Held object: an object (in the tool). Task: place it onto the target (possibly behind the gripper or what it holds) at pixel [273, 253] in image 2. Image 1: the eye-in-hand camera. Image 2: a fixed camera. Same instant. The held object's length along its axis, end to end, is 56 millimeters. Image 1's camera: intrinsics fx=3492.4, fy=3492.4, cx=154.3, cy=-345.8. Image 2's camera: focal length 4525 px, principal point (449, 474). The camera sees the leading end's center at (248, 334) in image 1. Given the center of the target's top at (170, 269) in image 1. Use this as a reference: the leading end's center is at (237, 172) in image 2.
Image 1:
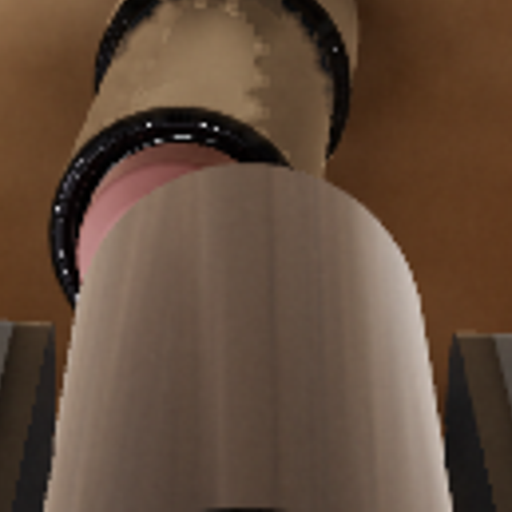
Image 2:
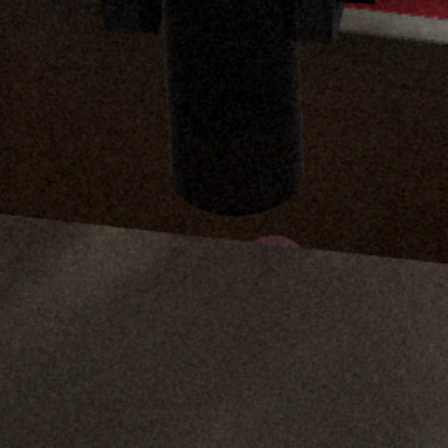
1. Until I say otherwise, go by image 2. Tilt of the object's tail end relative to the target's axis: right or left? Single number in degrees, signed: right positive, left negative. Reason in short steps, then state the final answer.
Leading end at (237, 172)
30 mm back along its center line: (229, 5)
If it were straight, that would be at (242, 5)
The difference has a component of 13.4 px left
At about 7.41 px/mm, that's 13.4 / 7.41 = 1.8 mm
Its tail end leans asin(1.8 / 30) = 3° that way, so its leading end points right
Final answer: -3
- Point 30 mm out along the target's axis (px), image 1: (121, 429)
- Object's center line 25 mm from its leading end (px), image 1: (248, 483)
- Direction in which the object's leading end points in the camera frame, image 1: [0.03, -0.08, 1.00]
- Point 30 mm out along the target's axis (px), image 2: (279, 92)
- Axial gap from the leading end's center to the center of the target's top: 15.2 mm
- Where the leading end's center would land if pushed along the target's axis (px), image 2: (235, 253)
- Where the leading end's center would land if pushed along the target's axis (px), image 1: (264, 260)

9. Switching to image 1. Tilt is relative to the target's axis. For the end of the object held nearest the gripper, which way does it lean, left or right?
right

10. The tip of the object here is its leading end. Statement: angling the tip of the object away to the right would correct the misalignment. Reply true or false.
true
